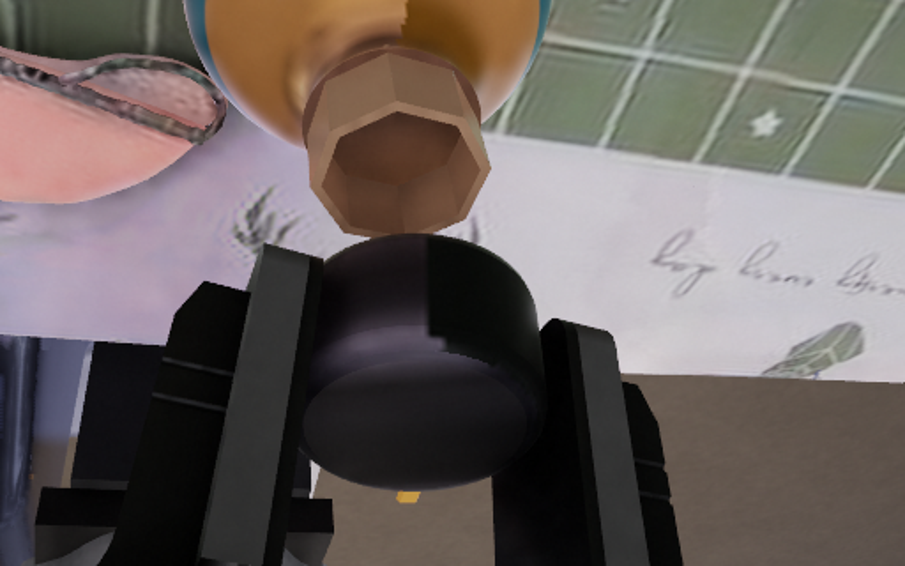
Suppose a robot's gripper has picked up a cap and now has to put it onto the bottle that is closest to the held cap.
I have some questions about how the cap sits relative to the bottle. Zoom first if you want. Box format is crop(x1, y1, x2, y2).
crop(150, 40, 670, 560)
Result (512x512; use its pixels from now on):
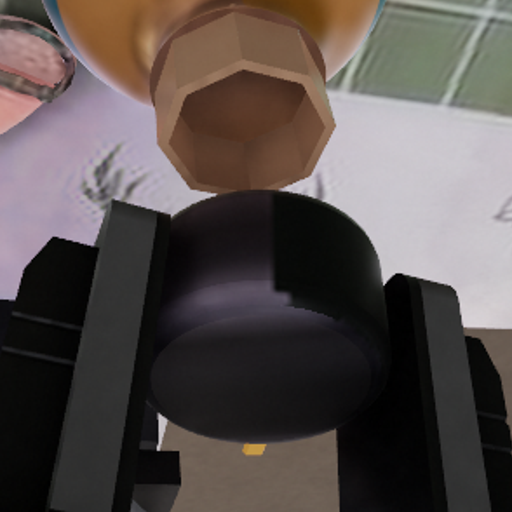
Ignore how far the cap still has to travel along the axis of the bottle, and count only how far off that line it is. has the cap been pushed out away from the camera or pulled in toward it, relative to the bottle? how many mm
pushed out away from the camera, 5 mm
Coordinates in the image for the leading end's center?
[261, 267]
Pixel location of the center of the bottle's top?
[246, 135]
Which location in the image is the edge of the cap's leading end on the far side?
[272, 337]
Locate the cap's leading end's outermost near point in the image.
[247, 181]
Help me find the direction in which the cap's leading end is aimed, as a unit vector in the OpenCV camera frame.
[-0.03, -0.72, 0.69]
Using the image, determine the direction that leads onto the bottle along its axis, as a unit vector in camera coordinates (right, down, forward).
[-0.14, -0.71, 0.69]
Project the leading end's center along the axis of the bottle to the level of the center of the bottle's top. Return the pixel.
[245, 164]
